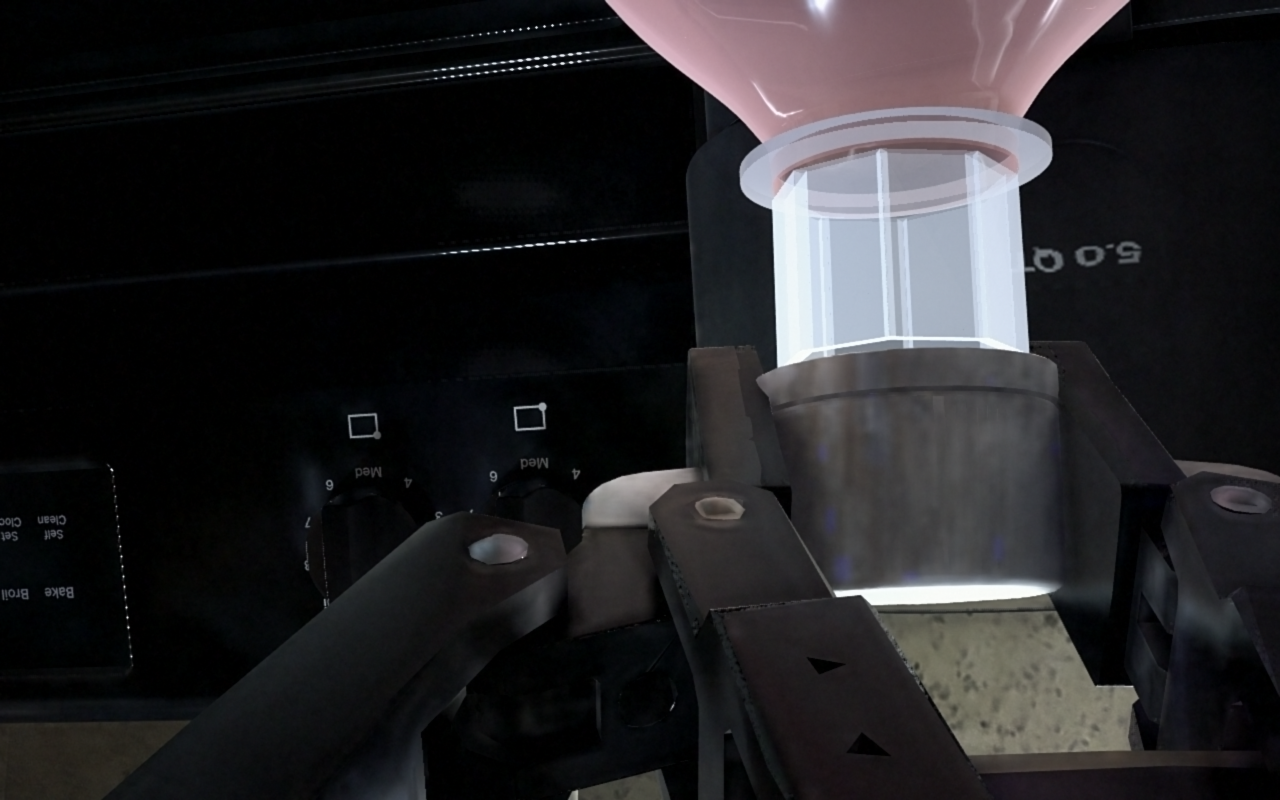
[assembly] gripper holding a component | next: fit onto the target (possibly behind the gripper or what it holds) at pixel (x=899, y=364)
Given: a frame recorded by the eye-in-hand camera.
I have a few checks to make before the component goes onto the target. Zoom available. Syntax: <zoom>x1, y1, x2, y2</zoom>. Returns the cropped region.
<zoom>680, 160, 1170, 650</zoom>
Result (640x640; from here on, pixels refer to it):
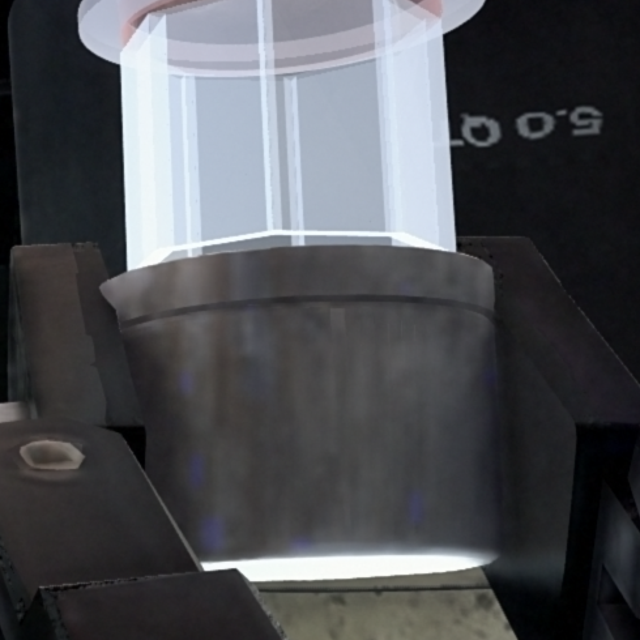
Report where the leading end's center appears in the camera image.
(289, 281)
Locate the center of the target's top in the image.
(286, 266)
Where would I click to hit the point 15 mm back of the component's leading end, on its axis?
(301, 464)
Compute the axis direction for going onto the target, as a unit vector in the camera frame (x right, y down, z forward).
[-0.02, -0.98, 0.19]
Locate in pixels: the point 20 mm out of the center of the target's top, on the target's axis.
(300, 509)
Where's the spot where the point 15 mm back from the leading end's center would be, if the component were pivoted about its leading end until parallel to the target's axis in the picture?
(299, 465)
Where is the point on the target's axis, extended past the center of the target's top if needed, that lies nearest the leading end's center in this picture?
(287, 285)
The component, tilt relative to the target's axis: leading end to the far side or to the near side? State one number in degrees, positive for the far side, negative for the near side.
0.4
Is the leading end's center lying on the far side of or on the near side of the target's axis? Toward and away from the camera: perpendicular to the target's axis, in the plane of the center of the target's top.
Near side
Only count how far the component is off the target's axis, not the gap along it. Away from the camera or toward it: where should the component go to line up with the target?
Away from it
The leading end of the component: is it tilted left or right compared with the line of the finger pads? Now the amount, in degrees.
0.4° left
